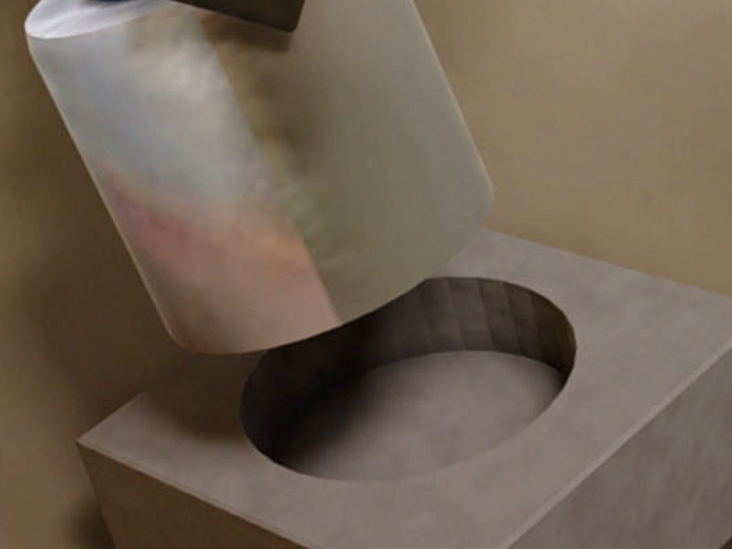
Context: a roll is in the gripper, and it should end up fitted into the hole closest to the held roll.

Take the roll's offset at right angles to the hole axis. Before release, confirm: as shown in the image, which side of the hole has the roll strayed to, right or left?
Left
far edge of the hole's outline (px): [380, 287]

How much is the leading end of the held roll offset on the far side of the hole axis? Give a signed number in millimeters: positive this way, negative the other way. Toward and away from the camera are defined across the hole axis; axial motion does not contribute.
-1

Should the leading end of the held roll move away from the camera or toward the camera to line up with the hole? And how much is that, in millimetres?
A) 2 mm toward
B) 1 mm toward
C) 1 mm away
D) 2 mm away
C
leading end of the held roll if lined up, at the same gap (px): [370, 240]
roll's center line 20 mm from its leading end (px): [277, 145]
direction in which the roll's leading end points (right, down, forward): [0.40, 0.84, 0.38]
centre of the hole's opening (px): [405, 372]
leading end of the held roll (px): [328, 254]
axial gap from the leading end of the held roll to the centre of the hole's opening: 26 mm

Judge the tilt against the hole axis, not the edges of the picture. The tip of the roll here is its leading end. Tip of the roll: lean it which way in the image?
Left

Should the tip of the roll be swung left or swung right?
It should be swung left.

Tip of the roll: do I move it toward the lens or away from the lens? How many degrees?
Away from the lens, 8°
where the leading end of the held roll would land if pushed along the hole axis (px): [365, 386]
